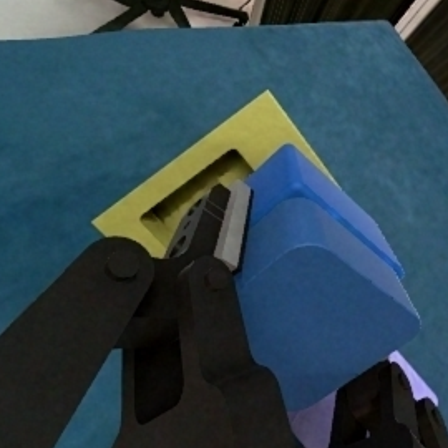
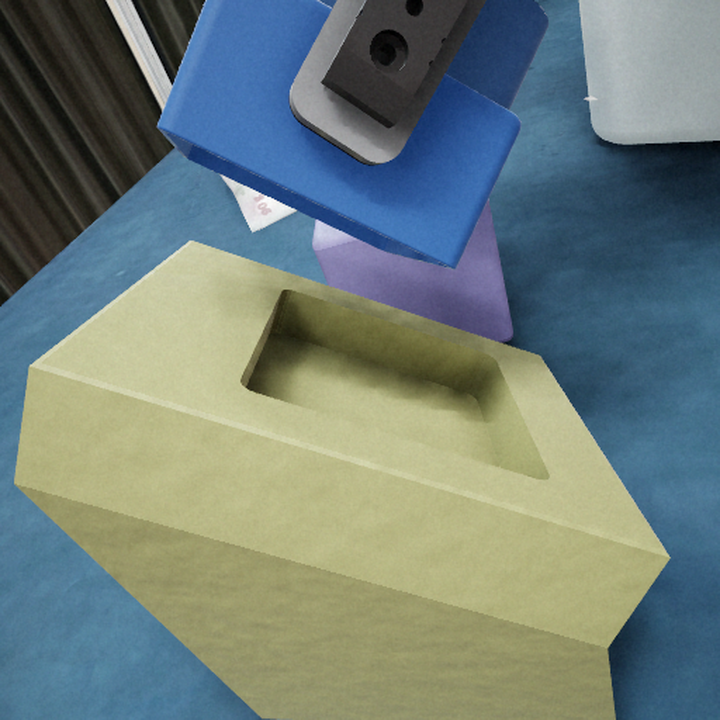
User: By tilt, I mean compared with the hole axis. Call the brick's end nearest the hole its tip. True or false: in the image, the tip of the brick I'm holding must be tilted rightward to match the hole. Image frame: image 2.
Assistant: True

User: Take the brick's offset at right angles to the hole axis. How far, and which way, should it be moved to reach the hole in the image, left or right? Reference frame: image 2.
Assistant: 34 mm right

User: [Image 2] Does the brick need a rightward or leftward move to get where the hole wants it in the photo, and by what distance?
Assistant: Rightward, 34 mm

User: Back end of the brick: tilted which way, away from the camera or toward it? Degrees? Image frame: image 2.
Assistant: Away from the camera, 15°

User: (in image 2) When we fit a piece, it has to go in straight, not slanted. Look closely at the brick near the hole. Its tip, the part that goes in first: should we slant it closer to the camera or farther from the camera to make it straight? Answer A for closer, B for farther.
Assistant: B

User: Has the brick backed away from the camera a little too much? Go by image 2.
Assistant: Yes

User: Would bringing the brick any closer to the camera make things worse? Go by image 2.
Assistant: No

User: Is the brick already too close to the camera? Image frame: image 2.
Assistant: No
